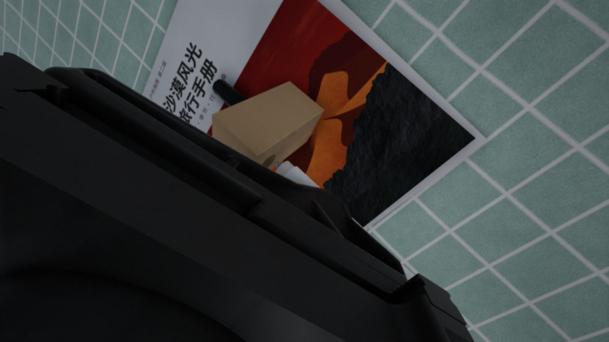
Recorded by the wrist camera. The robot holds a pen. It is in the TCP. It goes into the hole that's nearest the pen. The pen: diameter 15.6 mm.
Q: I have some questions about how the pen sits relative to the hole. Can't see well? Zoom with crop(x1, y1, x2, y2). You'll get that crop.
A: crop(240, 110, 340, 210)
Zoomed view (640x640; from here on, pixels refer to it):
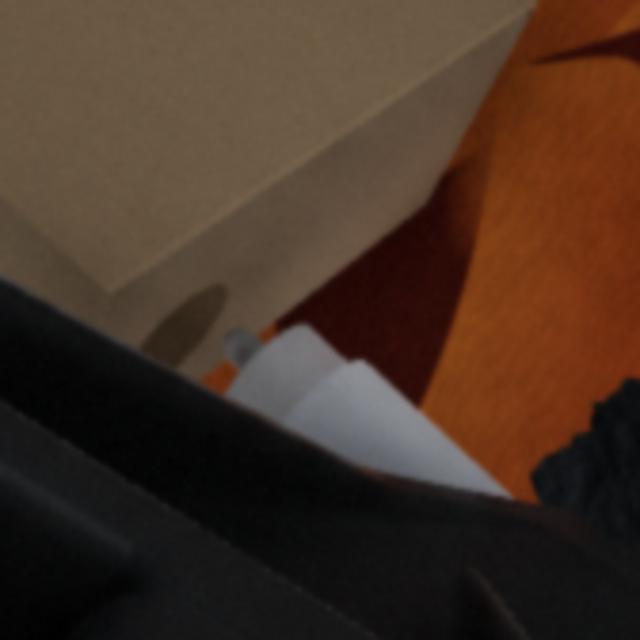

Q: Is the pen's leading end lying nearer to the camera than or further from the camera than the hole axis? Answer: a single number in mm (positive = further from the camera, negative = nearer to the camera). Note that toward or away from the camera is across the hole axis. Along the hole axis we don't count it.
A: 1.8

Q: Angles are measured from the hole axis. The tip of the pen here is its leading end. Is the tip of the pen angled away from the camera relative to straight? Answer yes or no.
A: yes

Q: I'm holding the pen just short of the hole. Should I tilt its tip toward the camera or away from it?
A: Toward the camera.
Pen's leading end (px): (227, 333)
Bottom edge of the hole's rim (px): (119, 400)
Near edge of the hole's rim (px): (155, 328)
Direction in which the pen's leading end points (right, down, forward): [-0.72, -0.66, 0.22]
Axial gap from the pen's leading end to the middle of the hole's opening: 3.2 mm
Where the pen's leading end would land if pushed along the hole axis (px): (206, 314)
